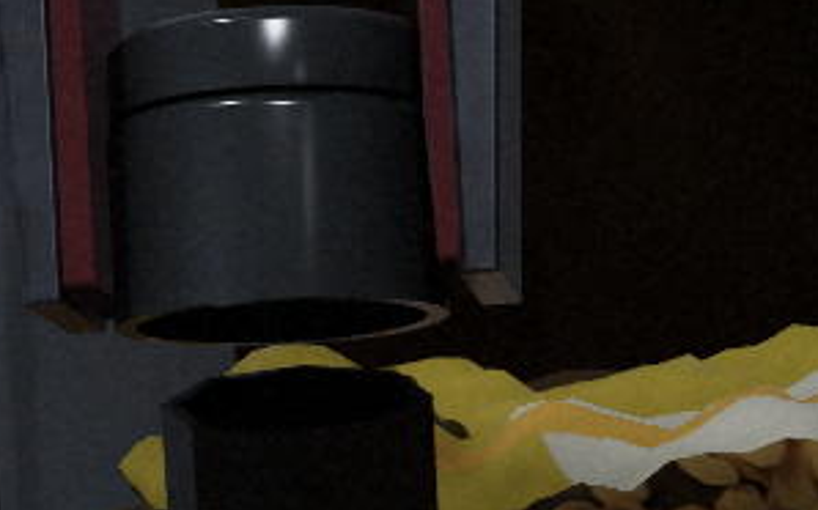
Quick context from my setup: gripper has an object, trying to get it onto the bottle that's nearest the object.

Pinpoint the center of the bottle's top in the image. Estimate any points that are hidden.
(296, 398)

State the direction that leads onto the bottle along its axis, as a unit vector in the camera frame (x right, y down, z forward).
[0.05, 0.95, 0.31]

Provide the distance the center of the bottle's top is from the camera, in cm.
42.0 cm

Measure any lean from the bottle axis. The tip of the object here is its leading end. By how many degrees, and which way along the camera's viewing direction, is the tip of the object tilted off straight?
22° toward the camera

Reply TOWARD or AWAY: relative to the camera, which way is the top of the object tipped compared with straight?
AWAY

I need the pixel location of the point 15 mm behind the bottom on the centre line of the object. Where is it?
(274, 163)

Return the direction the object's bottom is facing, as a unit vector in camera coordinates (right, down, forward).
[0.05, 1.00, -0.07]

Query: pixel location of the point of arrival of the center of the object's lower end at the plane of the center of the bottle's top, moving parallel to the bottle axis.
(287, 415)

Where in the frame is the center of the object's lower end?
(282, 322)

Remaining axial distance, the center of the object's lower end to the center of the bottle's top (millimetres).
9 mm

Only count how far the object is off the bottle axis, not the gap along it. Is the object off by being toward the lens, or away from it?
Toward the lens, 6 mm.

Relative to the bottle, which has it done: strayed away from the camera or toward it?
toward

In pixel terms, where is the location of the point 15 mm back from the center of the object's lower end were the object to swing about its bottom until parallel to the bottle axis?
(273, 164)

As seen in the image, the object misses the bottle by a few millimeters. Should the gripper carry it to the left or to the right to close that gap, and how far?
To the right, 1 mm

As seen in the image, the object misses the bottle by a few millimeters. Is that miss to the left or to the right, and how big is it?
To the left, 1 mm
